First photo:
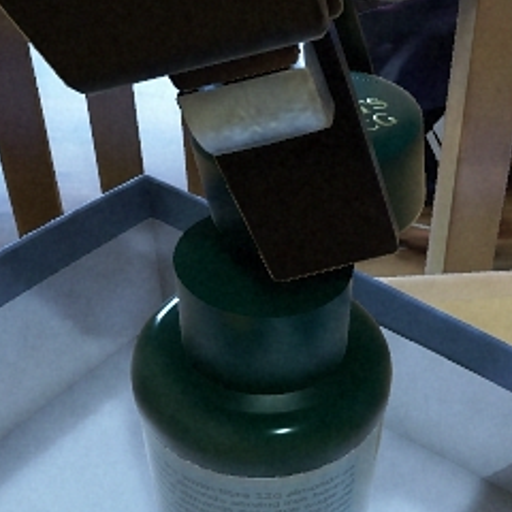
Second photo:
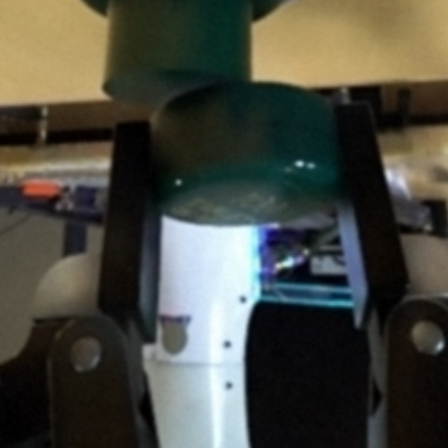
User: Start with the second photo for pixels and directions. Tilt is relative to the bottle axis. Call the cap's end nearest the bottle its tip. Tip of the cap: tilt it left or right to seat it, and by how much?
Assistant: Right by 3°

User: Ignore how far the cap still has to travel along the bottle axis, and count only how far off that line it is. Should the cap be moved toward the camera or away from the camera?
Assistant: toward the camera

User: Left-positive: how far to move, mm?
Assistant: 13.7 mm

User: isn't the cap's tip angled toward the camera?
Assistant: no

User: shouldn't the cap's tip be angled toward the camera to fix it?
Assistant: yes

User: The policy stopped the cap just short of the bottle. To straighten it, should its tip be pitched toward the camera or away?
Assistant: Its tip should be pitched toward the camera.
